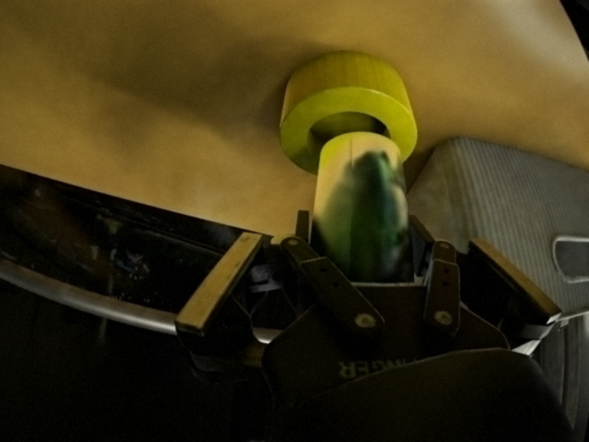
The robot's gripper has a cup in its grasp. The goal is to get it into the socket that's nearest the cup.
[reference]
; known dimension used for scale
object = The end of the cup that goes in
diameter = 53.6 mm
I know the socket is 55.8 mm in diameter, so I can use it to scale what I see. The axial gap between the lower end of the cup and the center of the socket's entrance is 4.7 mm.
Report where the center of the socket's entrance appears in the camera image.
(348,143)

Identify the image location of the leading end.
(360,150)

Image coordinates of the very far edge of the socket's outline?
(350,168)

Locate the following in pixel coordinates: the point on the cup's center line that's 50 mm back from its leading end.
(361,226)

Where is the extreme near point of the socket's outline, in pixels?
(345,111)

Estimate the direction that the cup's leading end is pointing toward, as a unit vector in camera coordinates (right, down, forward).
[0.07, -0.97, 0.25]

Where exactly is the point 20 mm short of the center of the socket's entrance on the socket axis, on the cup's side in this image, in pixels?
(349,167)

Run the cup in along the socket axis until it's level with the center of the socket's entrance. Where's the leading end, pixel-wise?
(359,145)

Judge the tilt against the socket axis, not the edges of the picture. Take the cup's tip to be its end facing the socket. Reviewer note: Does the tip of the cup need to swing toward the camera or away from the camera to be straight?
The tip needs to swing 10° away from the camera.

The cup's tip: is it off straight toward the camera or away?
Toward, by 10°.

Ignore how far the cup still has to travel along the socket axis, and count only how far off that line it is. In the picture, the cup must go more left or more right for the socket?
More left

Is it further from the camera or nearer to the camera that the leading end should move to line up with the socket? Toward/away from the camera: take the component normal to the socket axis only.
nearer

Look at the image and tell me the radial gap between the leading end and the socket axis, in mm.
7.8 mm
